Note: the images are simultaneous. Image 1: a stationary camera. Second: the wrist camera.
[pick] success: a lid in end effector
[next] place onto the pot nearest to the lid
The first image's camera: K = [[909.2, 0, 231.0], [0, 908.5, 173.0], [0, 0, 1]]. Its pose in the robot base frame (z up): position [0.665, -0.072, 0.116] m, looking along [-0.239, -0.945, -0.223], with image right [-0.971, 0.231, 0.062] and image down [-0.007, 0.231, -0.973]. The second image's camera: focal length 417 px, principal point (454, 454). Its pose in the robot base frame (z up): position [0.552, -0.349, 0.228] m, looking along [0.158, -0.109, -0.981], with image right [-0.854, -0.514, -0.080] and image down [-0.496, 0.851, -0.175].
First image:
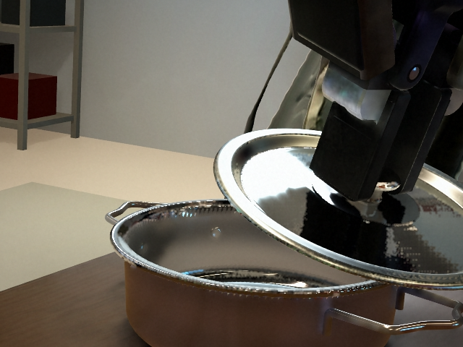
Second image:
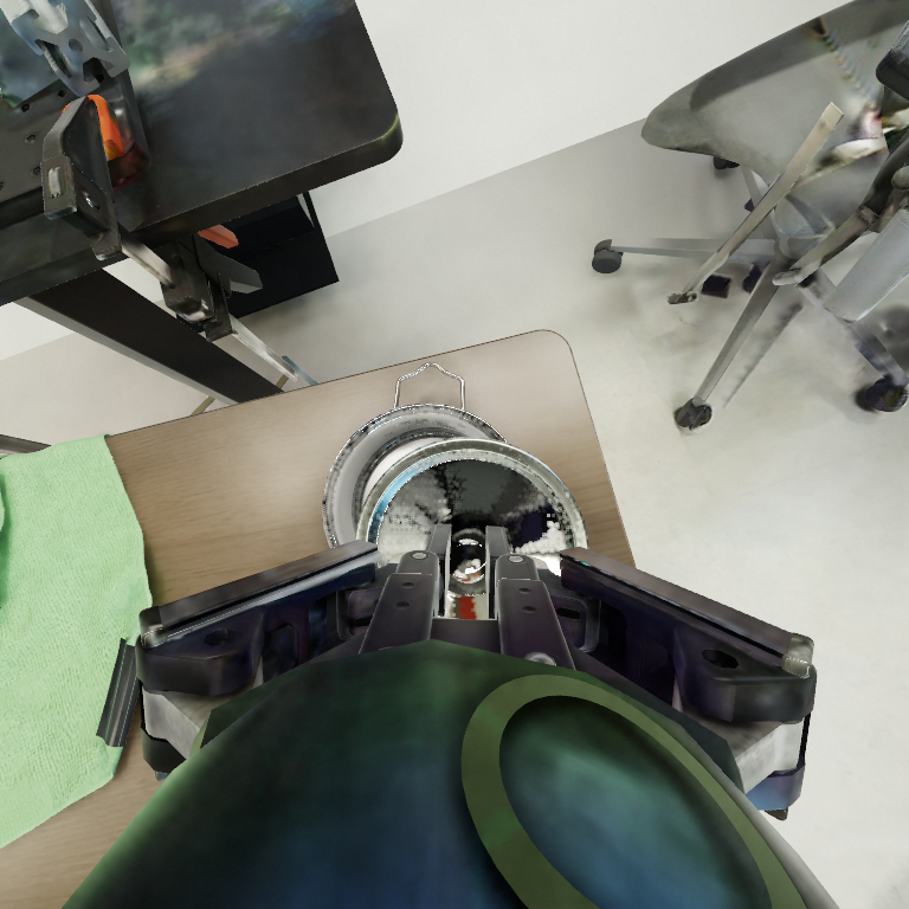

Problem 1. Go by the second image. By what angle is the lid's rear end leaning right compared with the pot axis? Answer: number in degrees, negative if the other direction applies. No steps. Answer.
-1.0
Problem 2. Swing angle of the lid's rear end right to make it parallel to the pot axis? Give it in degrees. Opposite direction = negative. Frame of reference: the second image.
1.0
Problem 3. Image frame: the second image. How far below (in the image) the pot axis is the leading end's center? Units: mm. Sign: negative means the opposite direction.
21.3
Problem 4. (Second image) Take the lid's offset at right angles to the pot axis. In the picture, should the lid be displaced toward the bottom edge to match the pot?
No
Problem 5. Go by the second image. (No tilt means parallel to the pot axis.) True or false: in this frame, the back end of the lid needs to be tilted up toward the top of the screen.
True
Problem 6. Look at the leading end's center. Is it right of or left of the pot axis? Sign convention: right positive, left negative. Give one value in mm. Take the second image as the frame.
21.9
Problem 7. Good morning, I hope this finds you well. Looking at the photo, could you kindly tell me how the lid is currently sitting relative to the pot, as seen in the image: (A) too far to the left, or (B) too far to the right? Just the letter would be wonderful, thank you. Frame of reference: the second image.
B
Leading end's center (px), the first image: (361, 205)
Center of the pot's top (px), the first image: (264, 237)
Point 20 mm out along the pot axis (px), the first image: (268, 178)
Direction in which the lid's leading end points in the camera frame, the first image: [-0.24, 0.88, 0.42]
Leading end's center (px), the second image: (469, 551)
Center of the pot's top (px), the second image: (423, 504)
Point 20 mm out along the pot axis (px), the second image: (416, 501)
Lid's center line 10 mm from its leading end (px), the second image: (467, 560)
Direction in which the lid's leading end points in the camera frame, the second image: [0.09, -0.10, 0.99]
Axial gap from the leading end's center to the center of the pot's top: 12.6 mm
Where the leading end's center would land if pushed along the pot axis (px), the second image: (470, 550)
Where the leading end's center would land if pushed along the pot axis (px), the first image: (358, 243)
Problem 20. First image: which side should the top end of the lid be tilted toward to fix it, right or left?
left
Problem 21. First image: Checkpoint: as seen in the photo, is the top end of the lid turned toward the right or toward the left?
right
